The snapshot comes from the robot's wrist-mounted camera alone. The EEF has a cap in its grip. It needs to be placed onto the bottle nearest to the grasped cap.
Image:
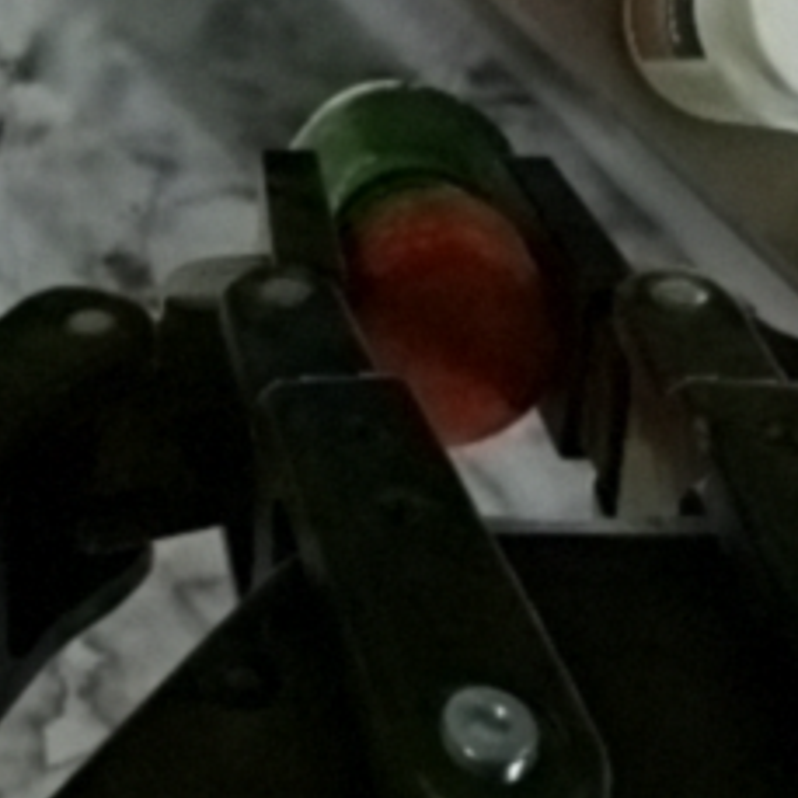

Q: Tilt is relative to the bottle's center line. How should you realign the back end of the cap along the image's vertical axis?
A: Tilt it up
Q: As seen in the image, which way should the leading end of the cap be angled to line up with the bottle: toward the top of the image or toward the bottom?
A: bottom
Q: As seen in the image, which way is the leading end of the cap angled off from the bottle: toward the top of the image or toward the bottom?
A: top
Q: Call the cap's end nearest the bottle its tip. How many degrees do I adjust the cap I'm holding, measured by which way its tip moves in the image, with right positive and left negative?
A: 7.8°
